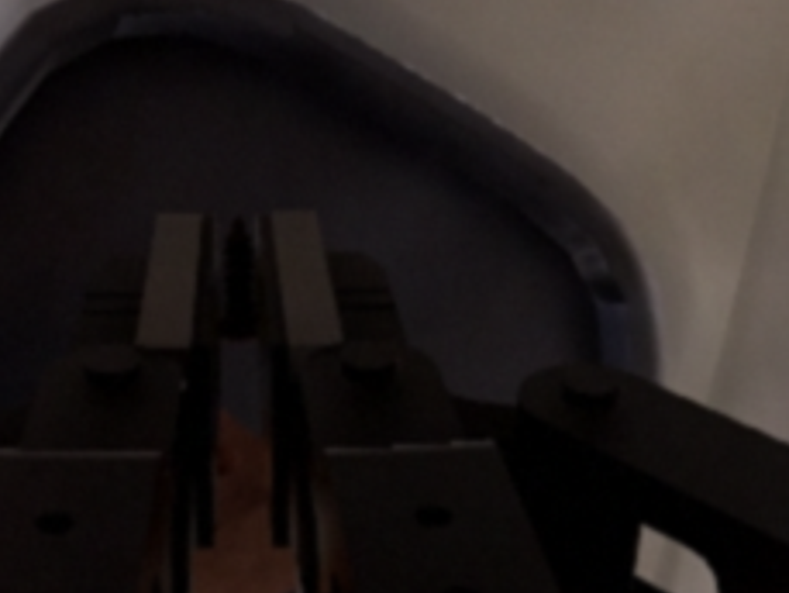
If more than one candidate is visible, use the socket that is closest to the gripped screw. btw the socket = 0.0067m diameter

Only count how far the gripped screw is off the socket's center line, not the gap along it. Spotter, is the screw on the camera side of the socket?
No
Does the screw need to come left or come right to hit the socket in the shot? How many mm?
Left, 3 mm
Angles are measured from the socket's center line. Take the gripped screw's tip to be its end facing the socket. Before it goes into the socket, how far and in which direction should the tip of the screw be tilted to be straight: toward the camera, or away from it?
15° away from the camera
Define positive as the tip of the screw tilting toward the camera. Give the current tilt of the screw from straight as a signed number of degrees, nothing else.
15
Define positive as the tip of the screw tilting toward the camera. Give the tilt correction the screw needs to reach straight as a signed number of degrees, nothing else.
-15
